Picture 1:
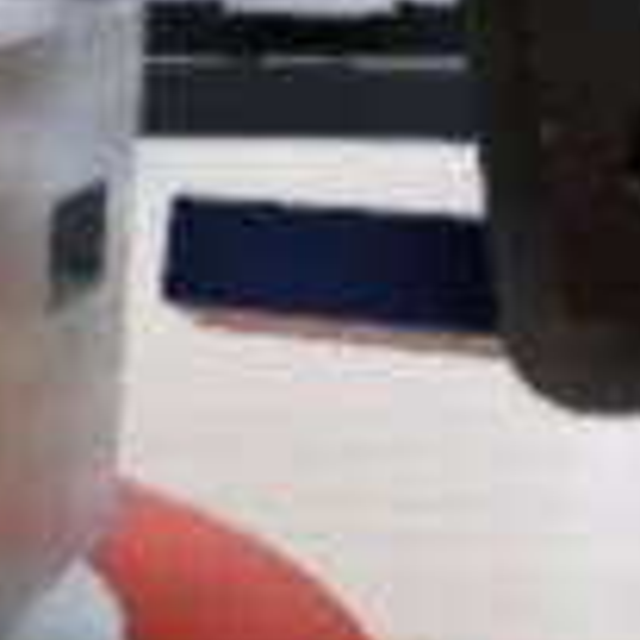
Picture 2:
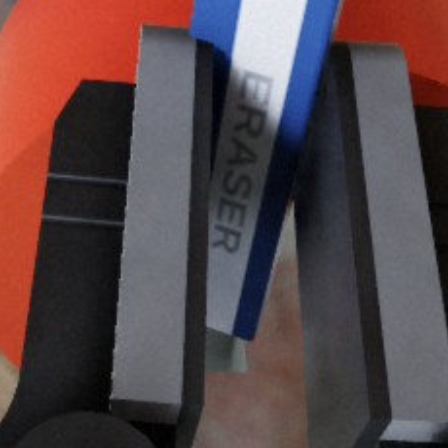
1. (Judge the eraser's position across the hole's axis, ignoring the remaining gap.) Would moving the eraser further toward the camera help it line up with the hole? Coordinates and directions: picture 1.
No

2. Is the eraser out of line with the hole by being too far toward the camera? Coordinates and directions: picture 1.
Yes

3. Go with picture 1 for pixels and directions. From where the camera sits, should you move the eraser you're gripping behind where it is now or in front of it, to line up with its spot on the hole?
Behind

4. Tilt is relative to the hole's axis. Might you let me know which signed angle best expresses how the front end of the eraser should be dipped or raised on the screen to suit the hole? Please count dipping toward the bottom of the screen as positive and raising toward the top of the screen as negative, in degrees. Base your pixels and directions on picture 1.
-2.2°

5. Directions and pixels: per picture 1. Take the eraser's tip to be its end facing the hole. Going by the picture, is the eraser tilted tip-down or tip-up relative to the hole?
tip-down
